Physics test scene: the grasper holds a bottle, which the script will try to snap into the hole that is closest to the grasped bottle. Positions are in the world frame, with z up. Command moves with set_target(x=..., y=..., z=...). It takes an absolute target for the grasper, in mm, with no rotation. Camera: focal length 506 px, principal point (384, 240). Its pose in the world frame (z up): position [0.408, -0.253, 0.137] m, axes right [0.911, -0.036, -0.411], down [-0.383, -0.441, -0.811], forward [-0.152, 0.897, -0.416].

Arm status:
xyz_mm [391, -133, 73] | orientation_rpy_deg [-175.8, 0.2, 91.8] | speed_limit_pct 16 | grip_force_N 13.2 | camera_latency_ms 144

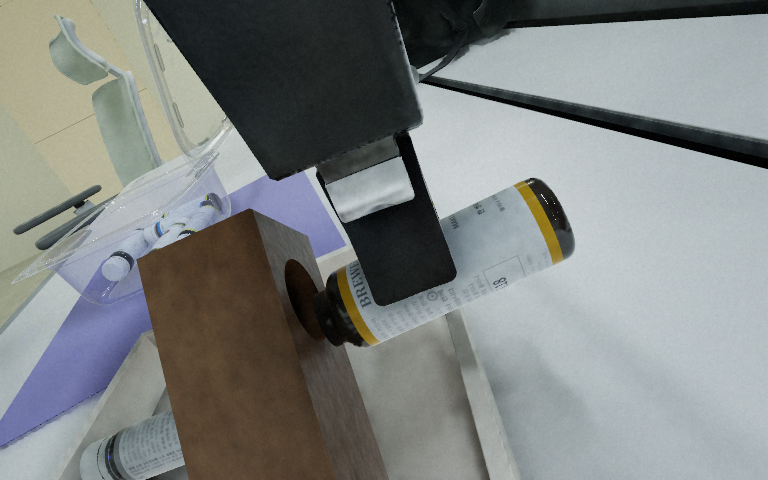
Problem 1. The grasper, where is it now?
[391, -133, 73]
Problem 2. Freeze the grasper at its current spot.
set_target(x=391, y=-133, z=73)
